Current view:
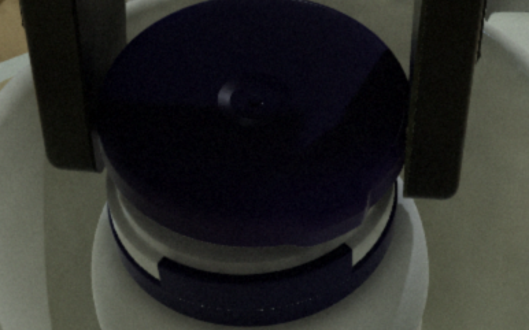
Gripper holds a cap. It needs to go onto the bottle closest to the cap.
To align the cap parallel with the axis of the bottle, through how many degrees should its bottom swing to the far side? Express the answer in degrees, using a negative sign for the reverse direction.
-1
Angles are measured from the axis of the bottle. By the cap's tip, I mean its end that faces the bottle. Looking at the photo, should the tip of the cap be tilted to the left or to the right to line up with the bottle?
To the right.
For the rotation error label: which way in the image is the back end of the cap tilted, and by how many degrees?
Right, 2°
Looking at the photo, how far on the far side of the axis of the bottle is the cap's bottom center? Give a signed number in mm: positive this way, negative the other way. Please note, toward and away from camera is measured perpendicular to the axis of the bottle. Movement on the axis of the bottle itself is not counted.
-2
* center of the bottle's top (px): (248, 156)
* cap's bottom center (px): (257, 129)
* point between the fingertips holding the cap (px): (261, 145)
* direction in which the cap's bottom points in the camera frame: [0.01, 0.53, 0.85]
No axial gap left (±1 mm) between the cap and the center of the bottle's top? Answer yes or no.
no
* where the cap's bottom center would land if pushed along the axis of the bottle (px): (260, 167)
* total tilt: 2°
